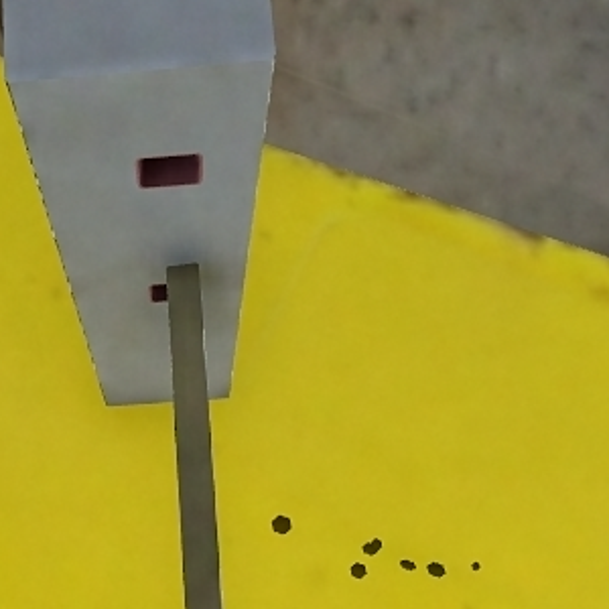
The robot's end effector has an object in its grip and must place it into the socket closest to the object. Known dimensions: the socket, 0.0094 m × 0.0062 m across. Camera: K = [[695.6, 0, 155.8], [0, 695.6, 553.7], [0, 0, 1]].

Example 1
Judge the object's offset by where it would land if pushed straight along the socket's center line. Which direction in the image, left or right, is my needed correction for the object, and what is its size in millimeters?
Left, 1.8 mm

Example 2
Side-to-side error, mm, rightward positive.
1.8 mm

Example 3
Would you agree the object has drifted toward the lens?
Yes
